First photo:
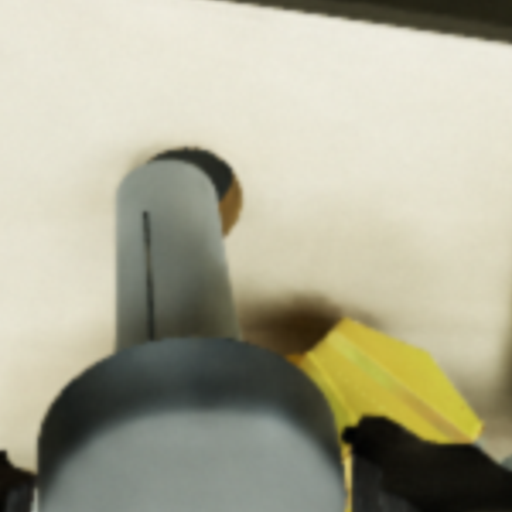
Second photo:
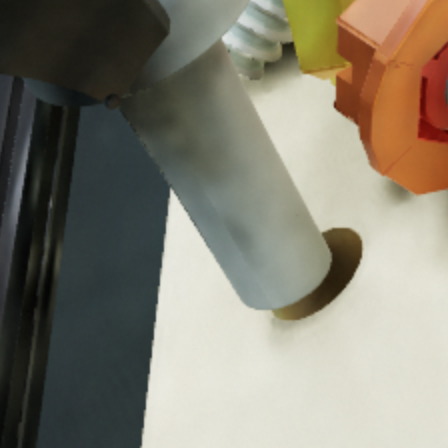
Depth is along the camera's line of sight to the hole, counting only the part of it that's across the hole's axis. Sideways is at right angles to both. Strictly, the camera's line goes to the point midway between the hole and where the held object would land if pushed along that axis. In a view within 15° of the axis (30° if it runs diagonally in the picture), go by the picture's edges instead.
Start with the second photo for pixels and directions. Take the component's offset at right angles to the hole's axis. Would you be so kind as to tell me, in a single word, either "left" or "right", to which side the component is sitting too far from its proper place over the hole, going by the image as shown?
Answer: left

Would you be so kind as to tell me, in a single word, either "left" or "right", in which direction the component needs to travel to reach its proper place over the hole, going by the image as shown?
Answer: right

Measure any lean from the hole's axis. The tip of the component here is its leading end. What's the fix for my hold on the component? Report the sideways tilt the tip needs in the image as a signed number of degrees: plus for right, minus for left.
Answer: 12°

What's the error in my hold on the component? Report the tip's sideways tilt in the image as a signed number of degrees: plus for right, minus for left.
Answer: -12°

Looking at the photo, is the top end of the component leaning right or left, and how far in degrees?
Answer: Right, 12°

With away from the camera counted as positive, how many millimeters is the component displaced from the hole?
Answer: -2.1 mm

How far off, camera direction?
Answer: 2.1 mm too close to the camera.
